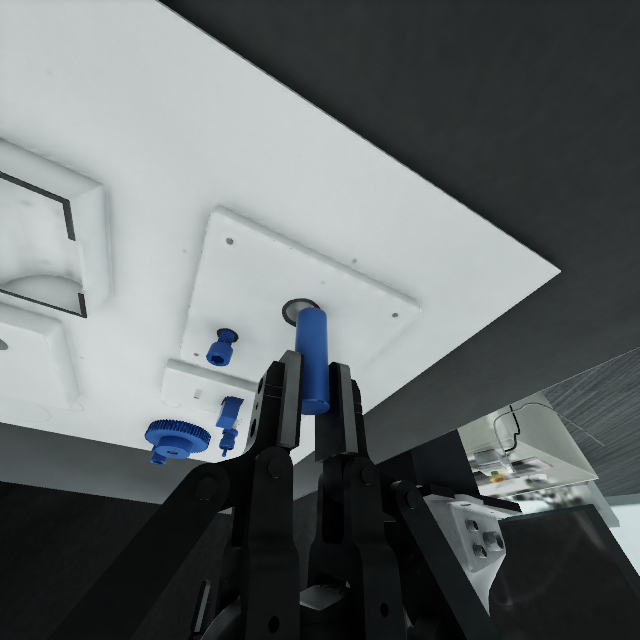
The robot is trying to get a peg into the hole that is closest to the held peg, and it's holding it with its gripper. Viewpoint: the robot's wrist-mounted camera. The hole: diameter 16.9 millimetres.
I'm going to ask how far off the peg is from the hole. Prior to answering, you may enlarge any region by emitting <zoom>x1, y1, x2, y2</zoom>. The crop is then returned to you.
<zoom>230, 270, 380, 420</zoom>
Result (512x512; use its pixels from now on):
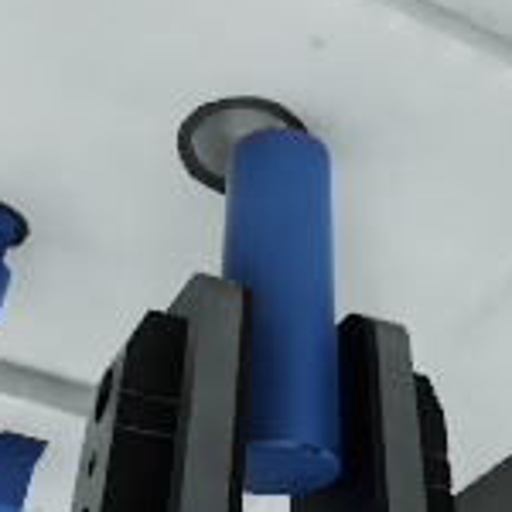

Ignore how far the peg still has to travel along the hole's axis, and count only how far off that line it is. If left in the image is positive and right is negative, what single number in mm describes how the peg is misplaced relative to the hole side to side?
-5.7 mm

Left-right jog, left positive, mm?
5.7 mm

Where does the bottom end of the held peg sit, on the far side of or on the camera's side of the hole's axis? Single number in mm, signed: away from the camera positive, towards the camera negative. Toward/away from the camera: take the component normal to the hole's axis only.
-2.0

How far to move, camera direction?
2.0 mm away from the camera.

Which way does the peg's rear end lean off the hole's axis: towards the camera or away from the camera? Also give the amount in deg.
Away, 5°

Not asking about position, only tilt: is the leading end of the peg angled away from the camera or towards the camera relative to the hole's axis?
Towards
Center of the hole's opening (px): x=245, y=149
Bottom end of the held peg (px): x=280, y=160
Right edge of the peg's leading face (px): x=330, y=163
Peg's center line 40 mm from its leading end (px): x=275, y=397
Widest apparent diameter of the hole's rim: 107 px
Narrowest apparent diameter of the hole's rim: 79 px
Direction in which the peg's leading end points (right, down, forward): [0.00, -0.76, 0.65]
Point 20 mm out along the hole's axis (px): x=233, y=242
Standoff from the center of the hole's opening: 3.8 mm
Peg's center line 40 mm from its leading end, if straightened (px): x=262, y=380
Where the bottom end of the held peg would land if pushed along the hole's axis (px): x=281, y=143
